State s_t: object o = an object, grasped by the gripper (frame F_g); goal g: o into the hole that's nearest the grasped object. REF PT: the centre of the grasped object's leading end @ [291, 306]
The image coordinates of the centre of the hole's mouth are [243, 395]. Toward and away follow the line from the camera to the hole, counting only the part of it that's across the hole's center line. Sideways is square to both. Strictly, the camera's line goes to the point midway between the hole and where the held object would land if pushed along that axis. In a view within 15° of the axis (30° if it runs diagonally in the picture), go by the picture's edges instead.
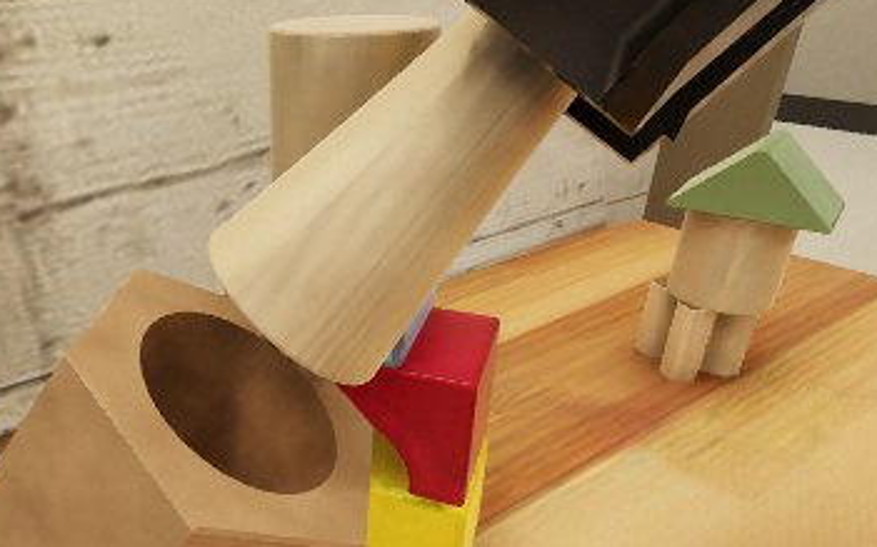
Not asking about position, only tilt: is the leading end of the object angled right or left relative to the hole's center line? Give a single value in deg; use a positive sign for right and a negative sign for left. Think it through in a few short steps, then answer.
Leading end at [291, 306]
30 mm back along its center line: [486, 94]
If it were straight, that would be at [473, 85]
The difference has a component of 15.3 px right
At about 10.41 px/mm, that's 15.3 / 10.41 = 1.5 mm
Its rear end leans asin(1.5 / 30) = 3° that way, so its leading end points left
Final answer: -3
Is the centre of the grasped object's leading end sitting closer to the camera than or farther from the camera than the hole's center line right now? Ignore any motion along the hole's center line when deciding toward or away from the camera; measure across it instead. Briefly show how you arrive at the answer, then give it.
Leading end at [291, 306], hole at [243, 395]
Gap along the axis ≈ 10.3 mm
Pushed straight in, it lands at [243, 364]
Its miss has a component of 23.1 px farther from the camera
Scale that way ≈ 4.57 px/mm
Offset = 23.1 / 4.57 = 5.1 mm
Final answer: farther
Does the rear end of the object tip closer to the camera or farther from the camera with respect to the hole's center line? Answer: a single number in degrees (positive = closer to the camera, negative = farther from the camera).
-5
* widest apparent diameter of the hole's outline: 233 px
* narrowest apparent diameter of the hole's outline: 131 px
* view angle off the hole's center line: 56°
